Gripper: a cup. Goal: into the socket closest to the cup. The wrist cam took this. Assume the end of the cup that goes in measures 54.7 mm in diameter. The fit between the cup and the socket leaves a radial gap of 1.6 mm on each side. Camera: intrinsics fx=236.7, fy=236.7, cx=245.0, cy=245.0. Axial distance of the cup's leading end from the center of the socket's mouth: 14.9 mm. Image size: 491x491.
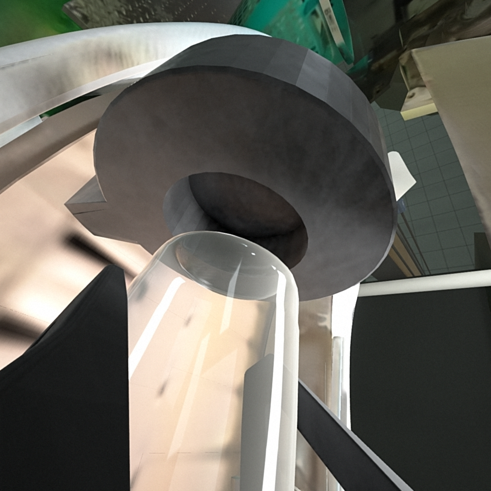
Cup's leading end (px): x=229, y=270
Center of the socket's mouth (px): x=232, y=235
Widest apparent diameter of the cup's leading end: 132 px
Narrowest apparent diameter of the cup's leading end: 62 px
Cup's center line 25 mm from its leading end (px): x=205, y=341
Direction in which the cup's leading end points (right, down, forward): [0.25, -0.79, 0.56]
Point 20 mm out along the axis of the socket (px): x=215, y=278
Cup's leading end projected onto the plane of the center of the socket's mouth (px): x=240, y=239
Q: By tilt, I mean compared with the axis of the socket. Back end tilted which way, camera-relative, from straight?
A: Away from the camera.
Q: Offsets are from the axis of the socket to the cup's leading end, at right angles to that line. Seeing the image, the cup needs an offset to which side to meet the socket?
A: The left
